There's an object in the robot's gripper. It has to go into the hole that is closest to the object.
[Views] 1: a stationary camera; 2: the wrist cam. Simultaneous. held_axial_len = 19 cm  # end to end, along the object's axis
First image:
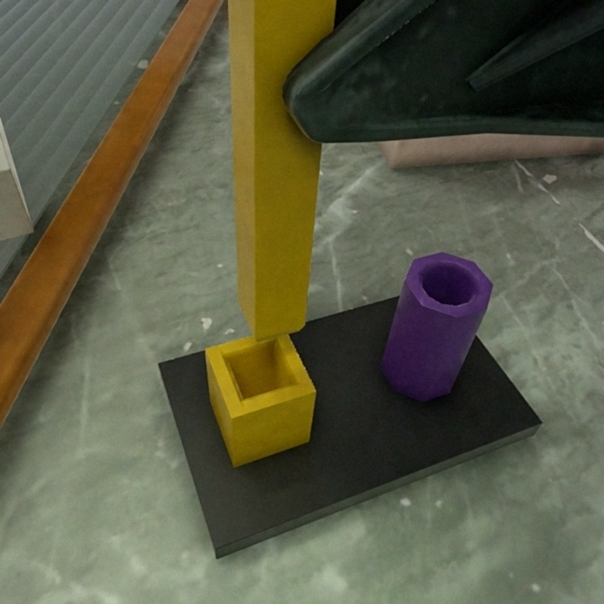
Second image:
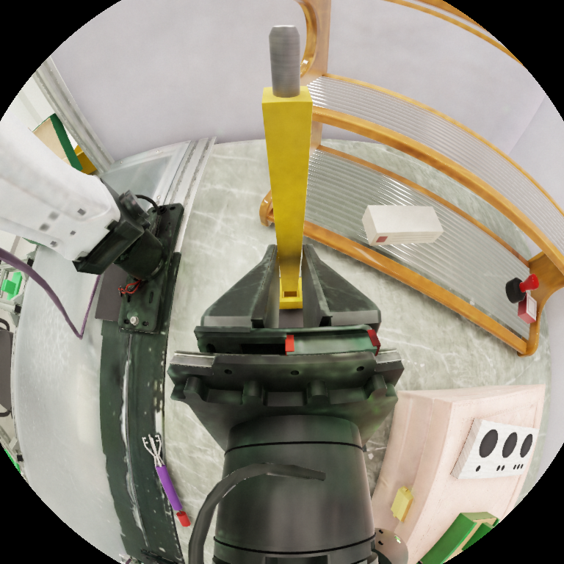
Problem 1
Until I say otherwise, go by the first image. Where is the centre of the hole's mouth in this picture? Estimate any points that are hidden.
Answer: [259, 369]
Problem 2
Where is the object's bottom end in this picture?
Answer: [270, 320]
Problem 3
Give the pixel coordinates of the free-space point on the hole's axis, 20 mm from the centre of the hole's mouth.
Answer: [259, 326]
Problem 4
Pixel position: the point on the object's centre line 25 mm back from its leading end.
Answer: [272, 252]
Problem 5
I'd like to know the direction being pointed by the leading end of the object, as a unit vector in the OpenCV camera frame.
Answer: [-0.06, 0.67, 0.74]
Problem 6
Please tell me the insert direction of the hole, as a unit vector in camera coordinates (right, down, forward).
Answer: [-0.06, 0.66, 0.74]
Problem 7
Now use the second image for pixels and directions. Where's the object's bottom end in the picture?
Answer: [289, 285]
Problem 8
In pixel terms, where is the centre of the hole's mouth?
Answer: [290, 289]
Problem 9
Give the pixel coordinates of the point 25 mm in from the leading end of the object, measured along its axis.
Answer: [289, 274]
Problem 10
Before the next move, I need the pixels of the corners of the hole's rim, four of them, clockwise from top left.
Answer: [282, 282], [298, 281], [299, 297], [282, 297]
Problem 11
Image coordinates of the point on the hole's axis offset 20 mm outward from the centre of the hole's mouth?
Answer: [290, 282]
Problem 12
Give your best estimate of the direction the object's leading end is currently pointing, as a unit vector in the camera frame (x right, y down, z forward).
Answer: [0.03, 0.35, 0.94]
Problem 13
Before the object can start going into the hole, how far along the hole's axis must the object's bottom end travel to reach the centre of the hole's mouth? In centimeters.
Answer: 2.21 cm
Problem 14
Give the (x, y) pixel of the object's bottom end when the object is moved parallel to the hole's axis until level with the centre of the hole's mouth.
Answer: [289, 292]
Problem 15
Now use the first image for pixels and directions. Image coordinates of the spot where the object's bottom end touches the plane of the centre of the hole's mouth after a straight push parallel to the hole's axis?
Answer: [269, 368]
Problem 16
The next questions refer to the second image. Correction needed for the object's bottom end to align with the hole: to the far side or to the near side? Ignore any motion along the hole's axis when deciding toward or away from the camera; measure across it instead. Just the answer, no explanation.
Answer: Far side
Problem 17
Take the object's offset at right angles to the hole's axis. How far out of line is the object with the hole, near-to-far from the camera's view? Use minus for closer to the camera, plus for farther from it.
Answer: -2.9 mm
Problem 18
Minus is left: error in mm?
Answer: -0.6 mm
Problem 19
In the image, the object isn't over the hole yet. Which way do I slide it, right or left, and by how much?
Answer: Right, 0.6 mm
